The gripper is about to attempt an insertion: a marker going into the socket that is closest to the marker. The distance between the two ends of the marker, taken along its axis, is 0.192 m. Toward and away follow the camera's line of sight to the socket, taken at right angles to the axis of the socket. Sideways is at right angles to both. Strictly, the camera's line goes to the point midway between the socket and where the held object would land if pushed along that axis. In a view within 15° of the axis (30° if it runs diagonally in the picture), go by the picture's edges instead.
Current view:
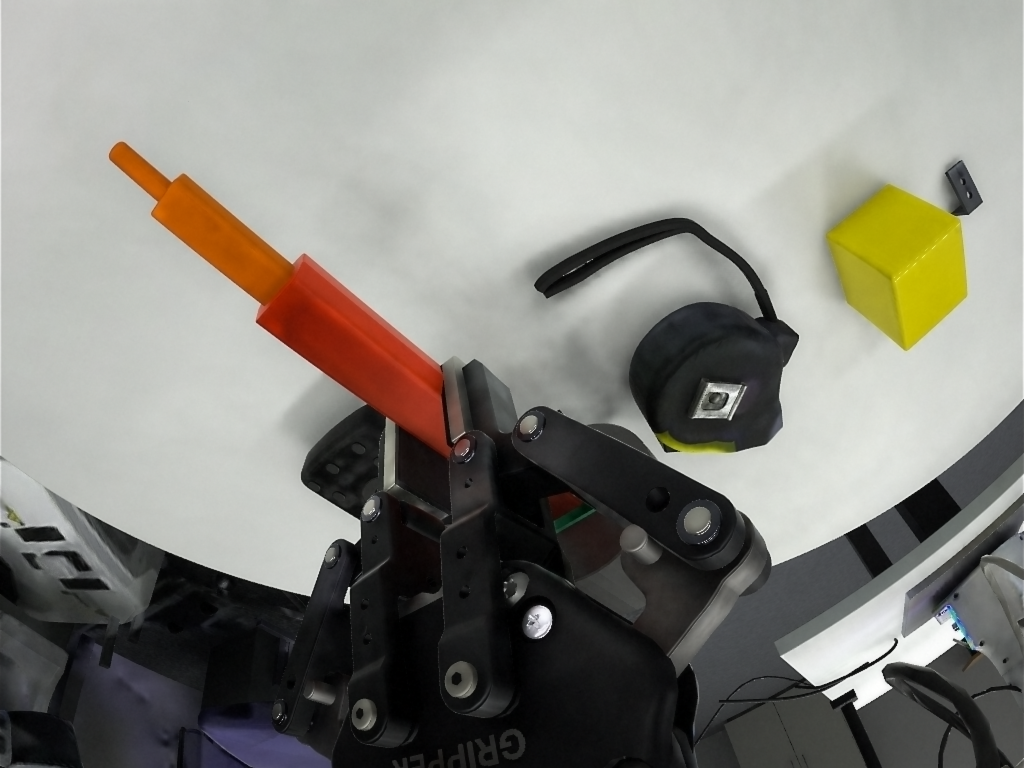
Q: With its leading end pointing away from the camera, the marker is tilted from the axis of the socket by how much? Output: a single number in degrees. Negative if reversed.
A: 4
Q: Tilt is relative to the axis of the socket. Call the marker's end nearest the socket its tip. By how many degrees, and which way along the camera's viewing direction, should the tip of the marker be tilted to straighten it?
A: 4° toward the camera
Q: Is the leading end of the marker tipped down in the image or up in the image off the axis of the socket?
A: up
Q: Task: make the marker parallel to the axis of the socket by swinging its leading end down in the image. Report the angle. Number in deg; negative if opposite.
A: 3
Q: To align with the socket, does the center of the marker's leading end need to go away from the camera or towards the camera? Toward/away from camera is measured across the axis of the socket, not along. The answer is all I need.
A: towards
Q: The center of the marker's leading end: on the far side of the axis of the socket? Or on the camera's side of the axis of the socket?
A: far side
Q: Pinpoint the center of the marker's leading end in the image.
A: (560, 497)
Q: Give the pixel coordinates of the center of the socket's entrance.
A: (570, 498)
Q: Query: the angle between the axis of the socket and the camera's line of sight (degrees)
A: 44°
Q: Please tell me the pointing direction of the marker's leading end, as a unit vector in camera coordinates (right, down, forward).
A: [0.60, 0.53, 0.60]
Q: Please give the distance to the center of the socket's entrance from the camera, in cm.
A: 21.0 cm
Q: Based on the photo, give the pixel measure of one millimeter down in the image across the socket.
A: 2.5
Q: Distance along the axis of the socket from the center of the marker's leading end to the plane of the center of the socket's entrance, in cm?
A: 0.2 cm
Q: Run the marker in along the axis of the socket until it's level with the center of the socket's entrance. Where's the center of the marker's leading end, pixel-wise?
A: (563, 500)
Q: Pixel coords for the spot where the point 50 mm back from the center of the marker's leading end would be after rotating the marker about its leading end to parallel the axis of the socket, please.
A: (481, 431)
